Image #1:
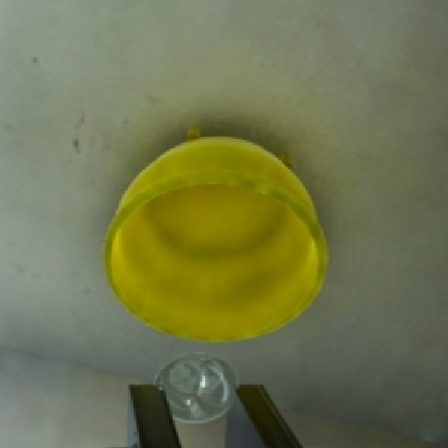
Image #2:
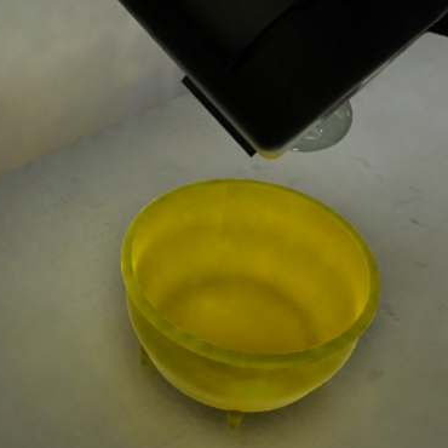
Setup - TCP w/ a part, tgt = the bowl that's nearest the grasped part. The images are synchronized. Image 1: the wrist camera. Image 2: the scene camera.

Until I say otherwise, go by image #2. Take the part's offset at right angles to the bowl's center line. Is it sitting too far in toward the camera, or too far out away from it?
Too far in toward the camera
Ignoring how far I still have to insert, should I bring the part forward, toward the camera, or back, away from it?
I should bring it back.
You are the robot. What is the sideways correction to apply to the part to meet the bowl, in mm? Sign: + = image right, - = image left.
-5.6 mm
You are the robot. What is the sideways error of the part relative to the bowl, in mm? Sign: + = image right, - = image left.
+5.6 mm
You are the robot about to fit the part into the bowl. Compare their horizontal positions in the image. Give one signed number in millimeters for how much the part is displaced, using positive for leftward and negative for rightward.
-5.6 mm
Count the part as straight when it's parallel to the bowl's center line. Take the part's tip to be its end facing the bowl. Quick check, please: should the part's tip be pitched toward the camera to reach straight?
Yes
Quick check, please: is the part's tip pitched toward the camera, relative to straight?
No
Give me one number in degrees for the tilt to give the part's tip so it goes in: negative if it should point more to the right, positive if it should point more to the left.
+3°
